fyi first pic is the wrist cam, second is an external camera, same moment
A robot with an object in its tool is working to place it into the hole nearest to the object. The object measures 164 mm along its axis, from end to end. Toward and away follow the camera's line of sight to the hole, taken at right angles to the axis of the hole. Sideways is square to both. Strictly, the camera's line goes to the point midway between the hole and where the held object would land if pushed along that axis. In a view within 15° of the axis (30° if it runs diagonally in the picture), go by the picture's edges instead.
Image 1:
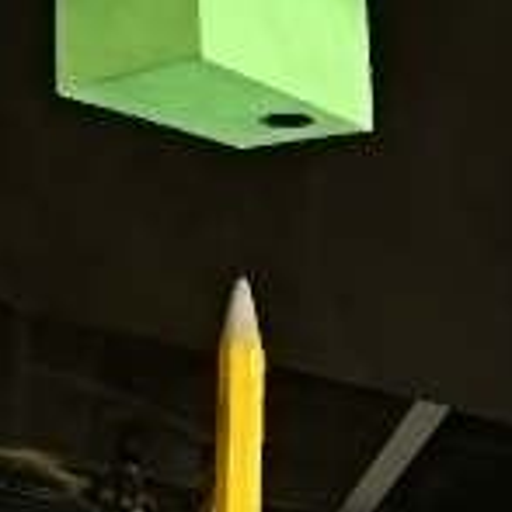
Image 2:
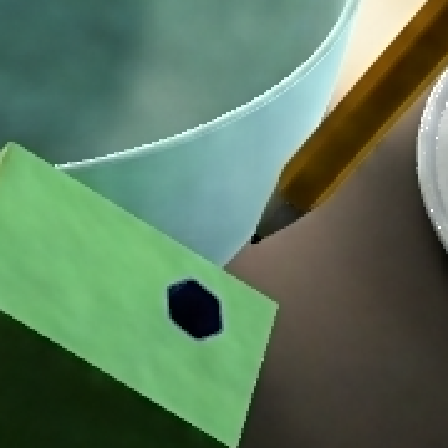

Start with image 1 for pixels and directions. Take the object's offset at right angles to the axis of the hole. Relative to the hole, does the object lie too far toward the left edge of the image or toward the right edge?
It lies too far toward the left edge.
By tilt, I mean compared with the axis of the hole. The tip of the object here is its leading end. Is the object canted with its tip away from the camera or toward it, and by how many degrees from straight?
Tip away from the camera, 5°
